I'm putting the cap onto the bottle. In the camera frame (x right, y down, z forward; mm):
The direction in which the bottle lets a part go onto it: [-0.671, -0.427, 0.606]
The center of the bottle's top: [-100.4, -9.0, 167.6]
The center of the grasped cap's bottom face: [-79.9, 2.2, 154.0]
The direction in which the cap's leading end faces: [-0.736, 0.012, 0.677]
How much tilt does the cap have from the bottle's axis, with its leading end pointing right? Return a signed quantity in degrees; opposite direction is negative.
-10.3
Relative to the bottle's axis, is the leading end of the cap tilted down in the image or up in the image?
down
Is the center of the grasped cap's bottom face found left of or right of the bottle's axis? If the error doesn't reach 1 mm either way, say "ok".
right
